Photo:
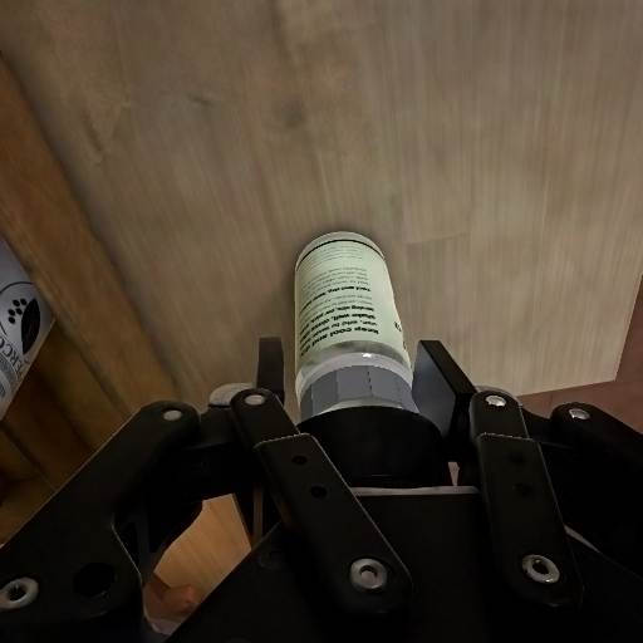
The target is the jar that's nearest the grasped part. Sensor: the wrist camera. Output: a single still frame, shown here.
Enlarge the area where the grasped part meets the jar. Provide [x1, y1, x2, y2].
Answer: [180, 210, 550, 580]
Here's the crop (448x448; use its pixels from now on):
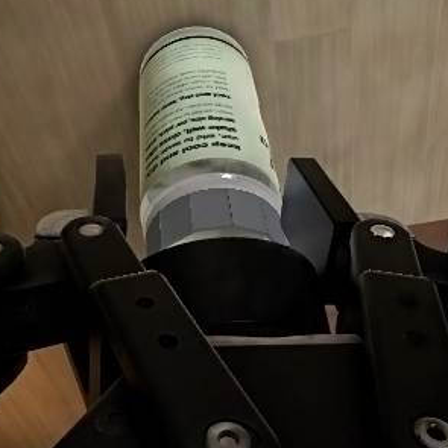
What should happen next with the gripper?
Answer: Swing the grasped part's back end 8° to the near side, pivoting on its leading end. Move the grasped part 0.0018 m right and 0.0273 m to the far side. Then slide it straight on.
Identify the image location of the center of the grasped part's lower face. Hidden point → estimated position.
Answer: (215, 293)
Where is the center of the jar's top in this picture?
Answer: (219, 273)
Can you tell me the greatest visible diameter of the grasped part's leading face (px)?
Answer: 205
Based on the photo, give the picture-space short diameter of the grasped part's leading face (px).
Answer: 101
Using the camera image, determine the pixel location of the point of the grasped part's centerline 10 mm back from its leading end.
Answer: (220, 333)
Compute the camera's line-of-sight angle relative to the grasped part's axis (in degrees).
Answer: 62
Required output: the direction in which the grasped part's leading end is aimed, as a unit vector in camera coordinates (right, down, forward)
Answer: [-0.06, -0.73, 0.68]
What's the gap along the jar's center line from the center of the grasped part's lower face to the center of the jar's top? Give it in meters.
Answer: 0.0268 m
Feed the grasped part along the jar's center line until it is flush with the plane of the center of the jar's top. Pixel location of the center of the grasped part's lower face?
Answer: (204, 211)
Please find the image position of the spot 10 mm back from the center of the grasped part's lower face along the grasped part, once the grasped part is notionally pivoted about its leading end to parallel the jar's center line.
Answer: (220, 330)
